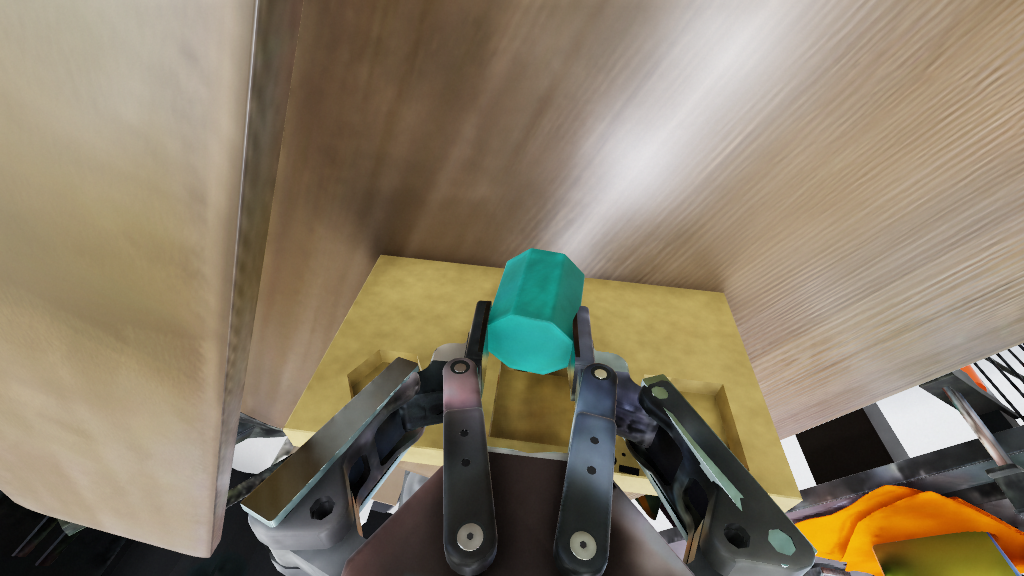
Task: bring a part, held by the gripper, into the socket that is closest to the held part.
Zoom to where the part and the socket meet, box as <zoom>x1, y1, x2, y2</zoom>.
<zoom>370, 230, 640, 500</zoom>
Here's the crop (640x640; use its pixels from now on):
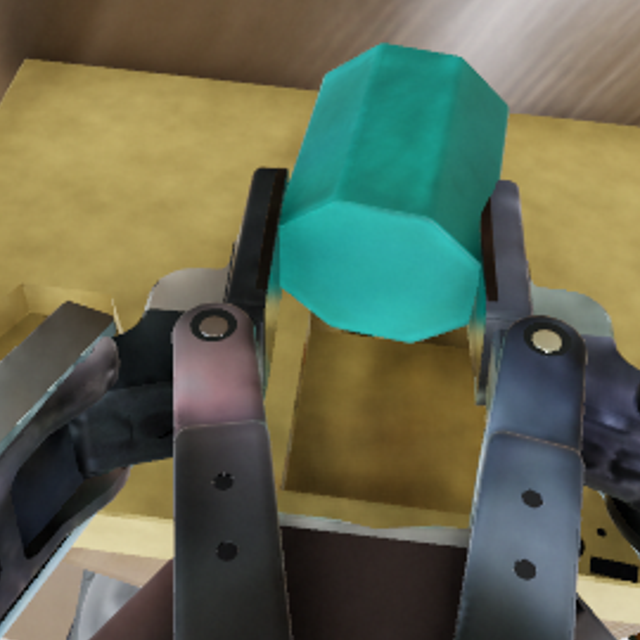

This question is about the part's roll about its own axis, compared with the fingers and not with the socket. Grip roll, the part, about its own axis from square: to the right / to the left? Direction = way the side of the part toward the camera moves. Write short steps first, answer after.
Across its leading end, its midline runs from [344, 242] to [433, 260]
Square in the fingers, that would run from [343, 247] to [434, 254]
So it's rolled about 8° to the left
=> left

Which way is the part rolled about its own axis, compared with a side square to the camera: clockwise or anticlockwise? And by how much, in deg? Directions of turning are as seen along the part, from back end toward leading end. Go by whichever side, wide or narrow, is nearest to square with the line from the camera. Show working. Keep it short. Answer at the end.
Across its leading end, its midline runs from [344, 242] to [433, 260]
Square to the camera, that would run from [344, 245] to [434, 257]
So it's rolled about 4° clockwise
=> clockwise, 4°

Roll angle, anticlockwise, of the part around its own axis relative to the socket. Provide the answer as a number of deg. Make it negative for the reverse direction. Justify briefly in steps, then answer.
Across its leading end, its midline runs from [344, 242] to [433, 260]
Matched to the socket, that would run from [343, 246] to [434, 256]
So it's rolled about 5° clockwise
=> -5

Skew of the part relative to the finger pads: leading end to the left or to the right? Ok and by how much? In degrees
left, 1°

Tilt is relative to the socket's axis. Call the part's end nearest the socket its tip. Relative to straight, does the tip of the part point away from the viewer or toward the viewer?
away

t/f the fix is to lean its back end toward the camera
false

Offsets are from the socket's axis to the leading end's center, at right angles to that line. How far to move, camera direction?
21.1 mm toward the camera.
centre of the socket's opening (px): [394, 399]
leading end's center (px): [388, 251]
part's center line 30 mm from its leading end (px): [402, 150]
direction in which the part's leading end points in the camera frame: [-0.04, 0.69, 0.72]
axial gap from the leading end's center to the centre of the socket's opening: 20.4 mm
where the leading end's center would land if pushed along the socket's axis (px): [381, 311]
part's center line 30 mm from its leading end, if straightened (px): [402, 145]
